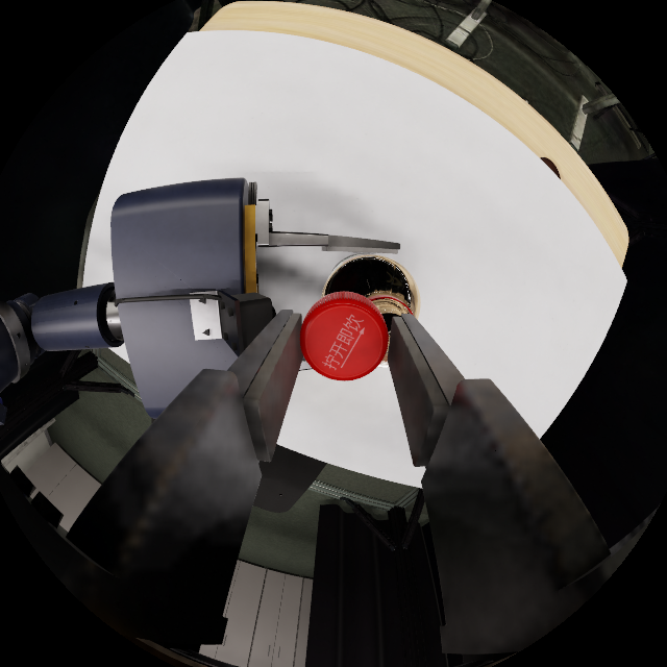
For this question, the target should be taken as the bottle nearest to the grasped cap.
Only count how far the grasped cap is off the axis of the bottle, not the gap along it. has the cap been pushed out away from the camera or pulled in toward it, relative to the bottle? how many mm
pulled in toward the camera, 9.6 mm

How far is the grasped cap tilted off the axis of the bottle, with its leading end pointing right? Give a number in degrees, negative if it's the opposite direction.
1

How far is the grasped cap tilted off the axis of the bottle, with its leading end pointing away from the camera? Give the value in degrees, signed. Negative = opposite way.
0

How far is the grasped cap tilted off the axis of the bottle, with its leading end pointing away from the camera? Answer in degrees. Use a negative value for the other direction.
0

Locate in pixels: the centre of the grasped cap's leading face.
x=344, y=331

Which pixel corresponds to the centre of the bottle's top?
x=387, y=339

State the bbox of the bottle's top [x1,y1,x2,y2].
[355, 309, 417, 368]

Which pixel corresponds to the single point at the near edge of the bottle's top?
x=380, y=309

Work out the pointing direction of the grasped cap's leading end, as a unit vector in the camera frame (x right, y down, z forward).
[0.04, -0.33, 0.94]

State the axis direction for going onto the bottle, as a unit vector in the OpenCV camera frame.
[0.03, -0.33, 0.94]

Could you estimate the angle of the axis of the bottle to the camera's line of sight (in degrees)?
23°

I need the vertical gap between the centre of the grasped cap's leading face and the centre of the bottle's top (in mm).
4.8 mm

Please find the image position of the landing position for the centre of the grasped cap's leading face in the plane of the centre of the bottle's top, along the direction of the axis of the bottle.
x=344, y=327

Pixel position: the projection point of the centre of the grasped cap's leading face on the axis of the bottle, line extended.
x=389, y=344
